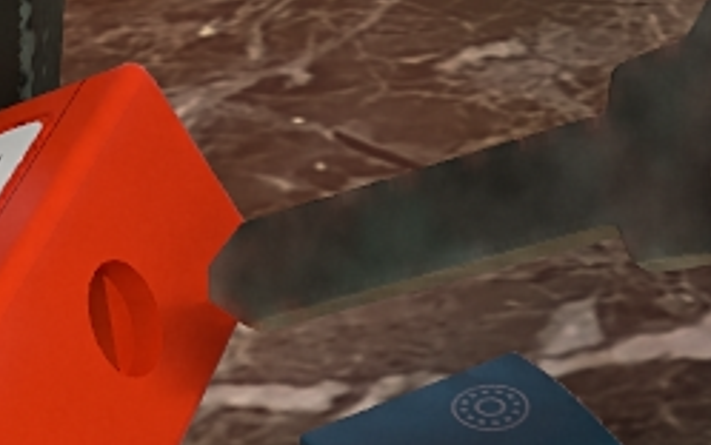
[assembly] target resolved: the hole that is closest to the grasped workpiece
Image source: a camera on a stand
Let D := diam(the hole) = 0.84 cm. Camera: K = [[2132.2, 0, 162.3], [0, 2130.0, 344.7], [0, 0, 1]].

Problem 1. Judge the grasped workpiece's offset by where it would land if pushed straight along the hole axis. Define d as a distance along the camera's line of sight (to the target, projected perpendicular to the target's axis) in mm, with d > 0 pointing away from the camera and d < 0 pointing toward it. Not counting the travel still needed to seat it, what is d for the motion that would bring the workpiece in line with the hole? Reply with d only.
1.6
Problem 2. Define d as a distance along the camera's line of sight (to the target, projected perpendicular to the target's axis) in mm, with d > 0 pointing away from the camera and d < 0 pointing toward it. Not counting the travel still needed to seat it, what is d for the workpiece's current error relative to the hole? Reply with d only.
-1.6
